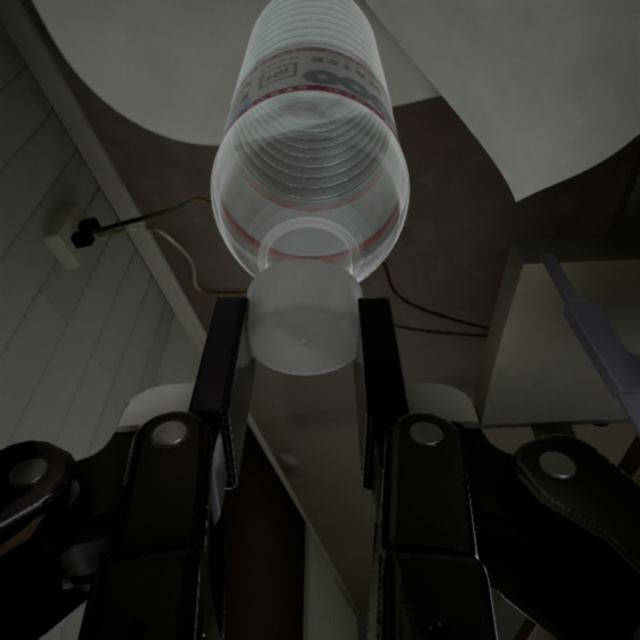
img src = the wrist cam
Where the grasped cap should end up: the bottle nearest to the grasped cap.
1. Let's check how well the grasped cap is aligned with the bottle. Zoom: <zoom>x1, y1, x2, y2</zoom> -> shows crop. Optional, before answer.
<zoom>170, 130, 470, 430</zoom>
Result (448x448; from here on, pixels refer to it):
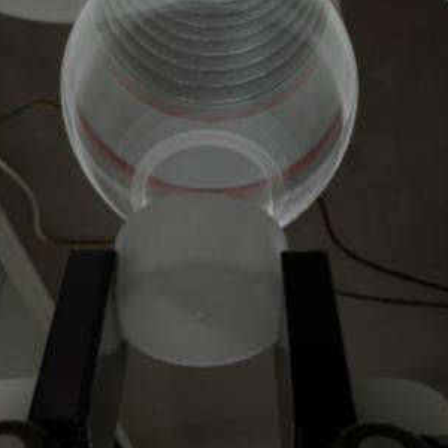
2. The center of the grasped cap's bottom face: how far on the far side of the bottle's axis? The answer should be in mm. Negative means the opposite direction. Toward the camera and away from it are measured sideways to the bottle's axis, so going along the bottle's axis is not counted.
-7
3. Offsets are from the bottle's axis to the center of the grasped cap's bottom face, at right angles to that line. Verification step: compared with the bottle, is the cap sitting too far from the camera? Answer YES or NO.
NO
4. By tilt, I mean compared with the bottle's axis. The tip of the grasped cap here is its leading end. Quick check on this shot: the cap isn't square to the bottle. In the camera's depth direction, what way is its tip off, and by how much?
Toward the camera, 6.5°
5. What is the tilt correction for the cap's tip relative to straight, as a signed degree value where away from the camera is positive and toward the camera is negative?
+6.5°
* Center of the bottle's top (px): (207, 199)
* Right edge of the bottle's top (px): (284, 201)
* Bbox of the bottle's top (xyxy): [130, 133, 285, 256]
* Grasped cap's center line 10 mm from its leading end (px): (201, 304)
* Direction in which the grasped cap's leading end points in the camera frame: [-0.01, -0.77, 0.64]
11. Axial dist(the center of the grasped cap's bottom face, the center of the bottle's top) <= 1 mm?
No
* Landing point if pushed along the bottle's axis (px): (204, 167)
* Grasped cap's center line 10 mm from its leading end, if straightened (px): (200, 299)
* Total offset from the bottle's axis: 7 mm
